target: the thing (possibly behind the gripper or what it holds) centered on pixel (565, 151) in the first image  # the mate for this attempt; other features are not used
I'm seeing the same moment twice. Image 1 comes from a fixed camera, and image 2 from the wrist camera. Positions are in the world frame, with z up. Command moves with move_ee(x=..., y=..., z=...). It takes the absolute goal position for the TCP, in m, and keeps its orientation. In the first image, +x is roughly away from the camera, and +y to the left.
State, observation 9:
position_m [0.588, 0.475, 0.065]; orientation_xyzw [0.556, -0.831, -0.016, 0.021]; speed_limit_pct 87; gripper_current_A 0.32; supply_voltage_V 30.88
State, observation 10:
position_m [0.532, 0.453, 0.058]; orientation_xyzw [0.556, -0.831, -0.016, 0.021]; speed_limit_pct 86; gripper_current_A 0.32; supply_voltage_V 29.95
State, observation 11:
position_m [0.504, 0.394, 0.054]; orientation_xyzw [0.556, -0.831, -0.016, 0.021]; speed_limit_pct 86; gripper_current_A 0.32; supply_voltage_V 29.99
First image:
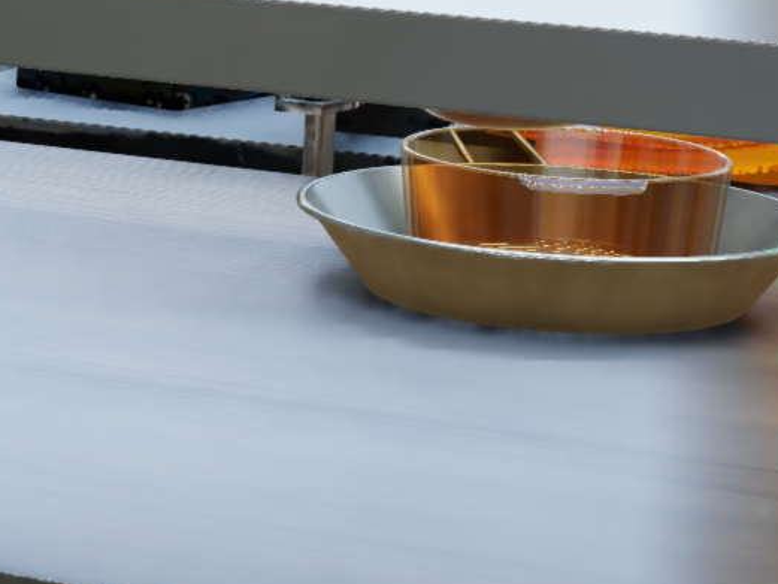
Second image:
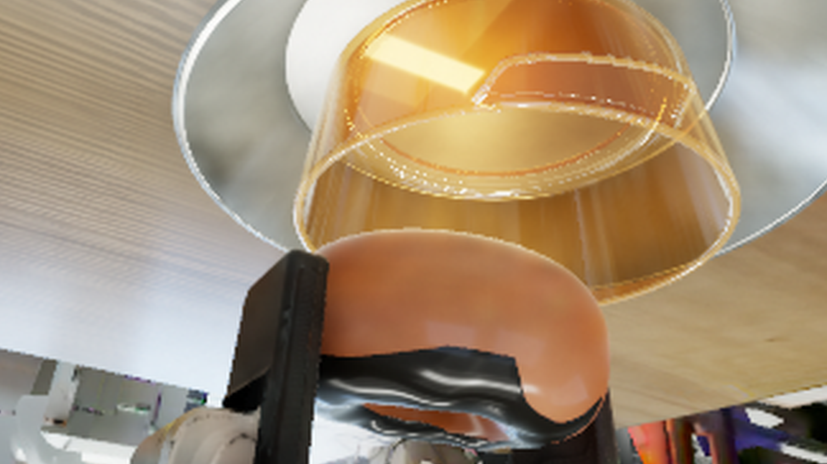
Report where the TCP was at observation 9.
[0.588, 0.475, 0.065]
